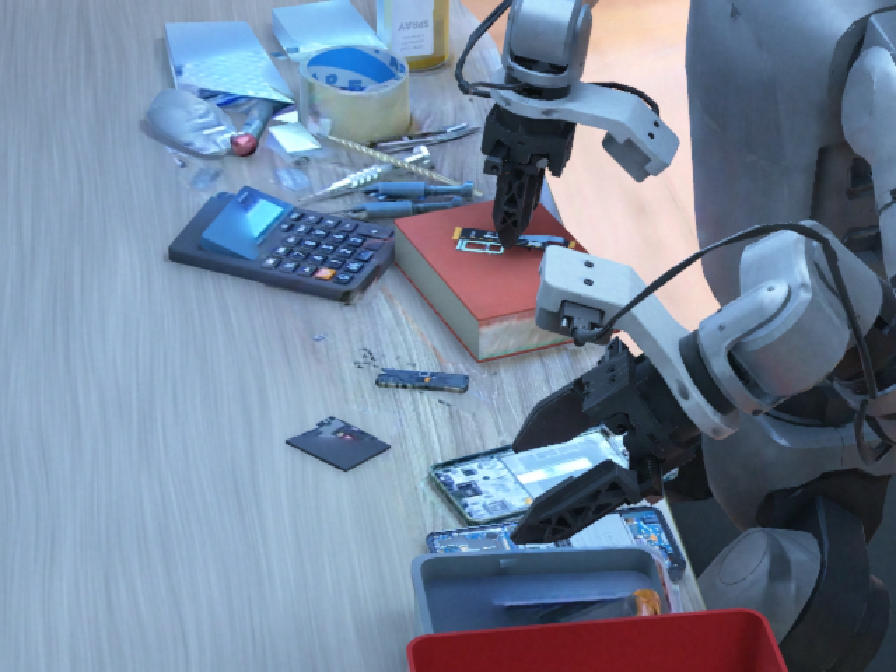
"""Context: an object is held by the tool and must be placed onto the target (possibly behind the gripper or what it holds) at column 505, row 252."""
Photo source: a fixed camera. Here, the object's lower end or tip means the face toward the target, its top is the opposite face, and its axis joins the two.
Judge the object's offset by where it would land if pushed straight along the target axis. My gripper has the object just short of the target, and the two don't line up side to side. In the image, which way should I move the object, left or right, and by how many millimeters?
Left, 5.1 mm
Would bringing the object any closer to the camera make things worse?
No
